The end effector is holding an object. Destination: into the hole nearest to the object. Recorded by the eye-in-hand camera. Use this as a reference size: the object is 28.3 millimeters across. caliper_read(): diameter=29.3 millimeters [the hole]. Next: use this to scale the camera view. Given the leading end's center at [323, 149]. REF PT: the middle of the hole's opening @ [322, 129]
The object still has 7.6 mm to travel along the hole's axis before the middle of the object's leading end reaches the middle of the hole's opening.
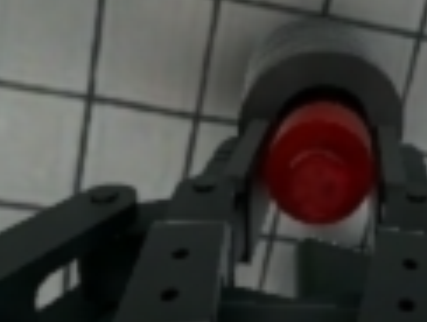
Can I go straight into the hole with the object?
Not yet. Swing the object's tail end 6° right and 11° away from the camera, pivoting on its leading end. Shift the object 0.7 mm right and 2.6 mm toward the camera. Then push it straight in.
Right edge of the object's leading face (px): [371, 141]
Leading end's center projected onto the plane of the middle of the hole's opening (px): [321, 137]
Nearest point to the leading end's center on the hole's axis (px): [324, 140]
